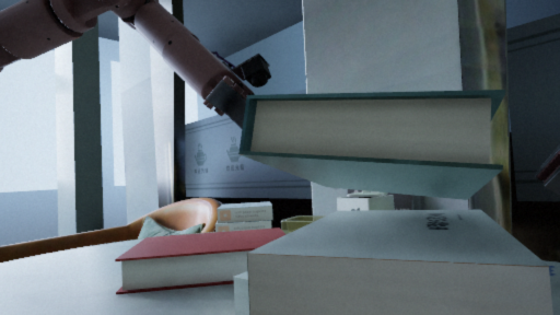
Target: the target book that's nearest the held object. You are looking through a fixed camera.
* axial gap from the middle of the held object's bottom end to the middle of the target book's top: 36.7 mm

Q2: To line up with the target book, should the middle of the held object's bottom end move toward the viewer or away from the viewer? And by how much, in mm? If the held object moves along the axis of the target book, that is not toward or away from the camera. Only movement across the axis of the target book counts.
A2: Unclear from this view: somewhere between 23.0 mm toward and 2.0 mm away. A closer look or another angle would help.

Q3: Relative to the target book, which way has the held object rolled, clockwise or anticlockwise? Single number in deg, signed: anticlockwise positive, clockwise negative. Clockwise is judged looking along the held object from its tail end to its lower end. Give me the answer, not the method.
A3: -1
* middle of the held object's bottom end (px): [377, 182]

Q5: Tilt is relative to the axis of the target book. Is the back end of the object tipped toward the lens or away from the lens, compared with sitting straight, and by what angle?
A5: Away from the lens, 8°

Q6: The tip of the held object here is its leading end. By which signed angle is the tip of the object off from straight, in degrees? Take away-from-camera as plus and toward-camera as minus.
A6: -8°
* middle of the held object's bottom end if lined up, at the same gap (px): [391, 181]

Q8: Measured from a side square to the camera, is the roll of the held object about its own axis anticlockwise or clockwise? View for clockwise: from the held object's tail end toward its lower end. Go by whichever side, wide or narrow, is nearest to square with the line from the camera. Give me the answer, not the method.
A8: clockwise
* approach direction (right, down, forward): [0.05, 1.00, -0.05]
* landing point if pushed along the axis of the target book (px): [380, 225]

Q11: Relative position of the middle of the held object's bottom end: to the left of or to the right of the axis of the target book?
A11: left

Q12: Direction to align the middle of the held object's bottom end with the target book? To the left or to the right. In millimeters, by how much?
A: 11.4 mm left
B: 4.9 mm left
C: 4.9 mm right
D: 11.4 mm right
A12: D
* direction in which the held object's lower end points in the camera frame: [-0.12, 0.98, -0.14]
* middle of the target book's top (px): [394, 225]
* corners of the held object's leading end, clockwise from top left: [238, 154], [502, 169], [467, 200], [326, 187]
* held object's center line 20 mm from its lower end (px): [379, 159]

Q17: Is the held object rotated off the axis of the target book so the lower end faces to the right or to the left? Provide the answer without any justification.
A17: left
